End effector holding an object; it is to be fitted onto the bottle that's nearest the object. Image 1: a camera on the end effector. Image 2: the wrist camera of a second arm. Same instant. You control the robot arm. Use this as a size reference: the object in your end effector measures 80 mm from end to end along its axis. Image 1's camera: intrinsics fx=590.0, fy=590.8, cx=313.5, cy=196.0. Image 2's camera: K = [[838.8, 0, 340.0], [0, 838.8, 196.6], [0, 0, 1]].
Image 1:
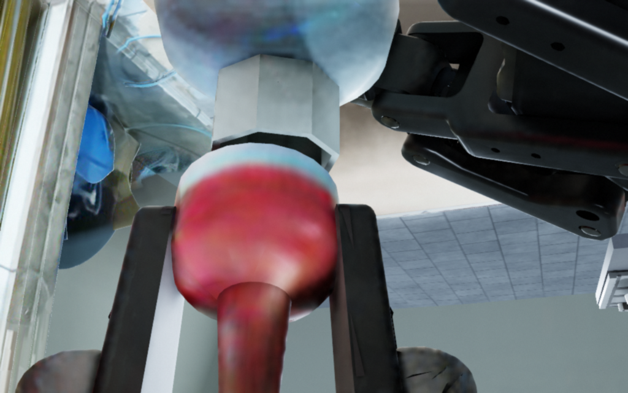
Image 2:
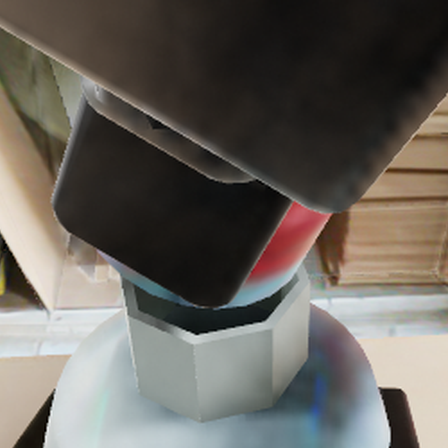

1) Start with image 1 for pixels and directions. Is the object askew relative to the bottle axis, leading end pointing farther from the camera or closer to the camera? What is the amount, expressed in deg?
farther, 23 degrees
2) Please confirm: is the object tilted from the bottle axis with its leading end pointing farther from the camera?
yes
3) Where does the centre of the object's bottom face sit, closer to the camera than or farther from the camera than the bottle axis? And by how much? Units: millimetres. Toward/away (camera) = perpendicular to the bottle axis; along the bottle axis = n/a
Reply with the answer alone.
farther, 3 mm
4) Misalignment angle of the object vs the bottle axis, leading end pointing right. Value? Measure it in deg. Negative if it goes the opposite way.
0
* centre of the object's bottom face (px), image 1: (258, 202)
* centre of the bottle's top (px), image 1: (273, 160)
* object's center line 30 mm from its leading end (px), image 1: (252, 340)
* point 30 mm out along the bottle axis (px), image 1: (267, 315)
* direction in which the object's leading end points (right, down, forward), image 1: [-0.03, -0.71, 0.70]
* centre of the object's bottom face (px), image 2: (199, 210)
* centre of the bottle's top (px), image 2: (213, 271)
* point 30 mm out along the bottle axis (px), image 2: (201, 72)
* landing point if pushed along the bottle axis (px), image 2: (202, 255)
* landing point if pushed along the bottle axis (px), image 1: (260, 165)
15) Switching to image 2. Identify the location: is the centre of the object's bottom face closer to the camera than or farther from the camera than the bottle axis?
farther
